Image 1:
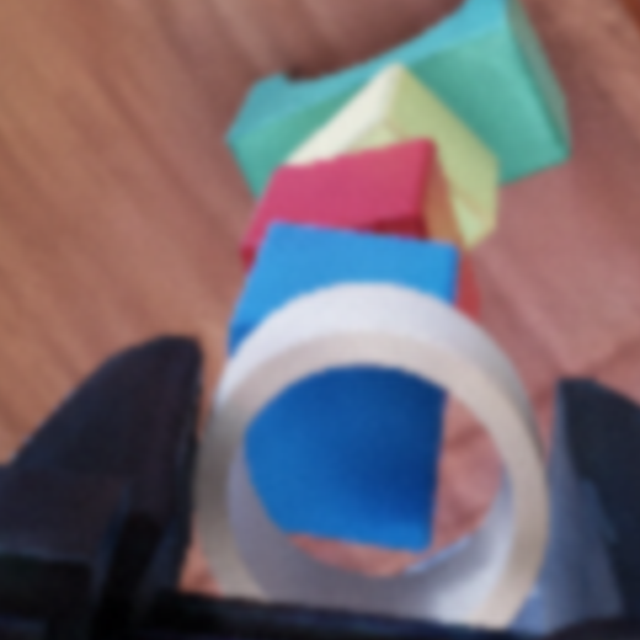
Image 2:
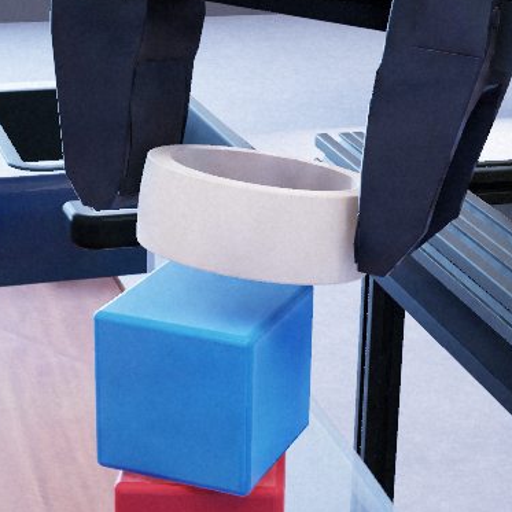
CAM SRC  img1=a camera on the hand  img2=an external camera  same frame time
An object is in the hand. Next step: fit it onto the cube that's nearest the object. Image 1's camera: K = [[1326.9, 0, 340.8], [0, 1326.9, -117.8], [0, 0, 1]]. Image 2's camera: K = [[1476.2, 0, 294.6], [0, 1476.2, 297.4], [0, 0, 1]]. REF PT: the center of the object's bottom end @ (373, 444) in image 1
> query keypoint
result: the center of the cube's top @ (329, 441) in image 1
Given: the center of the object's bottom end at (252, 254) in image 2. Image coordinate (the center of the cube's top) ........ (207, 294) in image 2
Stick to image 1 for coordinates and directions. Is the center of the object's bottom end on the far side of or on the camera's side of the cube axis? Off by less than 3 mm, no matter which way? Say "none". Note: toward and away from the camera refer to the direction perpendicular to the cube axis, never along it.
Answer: camera's side

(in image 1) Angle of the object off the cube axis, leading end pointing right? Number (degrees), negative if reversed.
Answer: -3

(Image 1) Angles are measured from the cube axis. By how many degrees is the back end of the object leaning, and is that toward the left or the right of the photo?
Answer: 3°, toward the right.

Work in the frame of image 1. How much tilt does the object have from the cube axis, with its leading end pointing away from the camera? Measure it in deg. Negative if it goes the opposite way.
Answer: +10

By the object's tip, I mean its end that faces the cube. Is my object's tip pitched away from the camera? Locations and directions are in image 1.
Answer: Yes.

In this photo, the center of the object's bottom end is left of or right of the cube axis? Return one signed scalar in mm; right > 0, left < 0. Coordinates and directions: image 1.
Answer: +5.5

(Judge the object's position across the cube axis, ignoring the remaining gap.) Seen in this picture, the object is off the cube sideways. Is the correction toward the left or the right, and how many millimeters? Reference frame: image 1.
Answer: Toward the left, 5.5 mm
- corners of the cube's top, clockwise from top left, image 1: (227, 319), (451, 351), (430, 561), (214, 526)
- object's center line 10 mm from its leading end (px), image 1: (371, 485)
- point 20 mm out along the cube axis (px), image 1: (305, 547)
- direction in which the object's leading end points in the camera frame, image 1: [0.05, -0.04, 1.00]
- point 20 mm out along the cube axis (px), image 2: (208, 182)
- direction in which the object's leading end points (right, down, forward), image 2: [-0.15, 0.96, 0.23]
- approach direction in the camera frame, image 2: [-0.03, 0.93, 0.36]
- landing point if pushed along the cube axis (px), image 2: (251, 290)
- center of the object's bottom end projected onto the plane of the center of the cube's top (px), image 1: (379, 412)
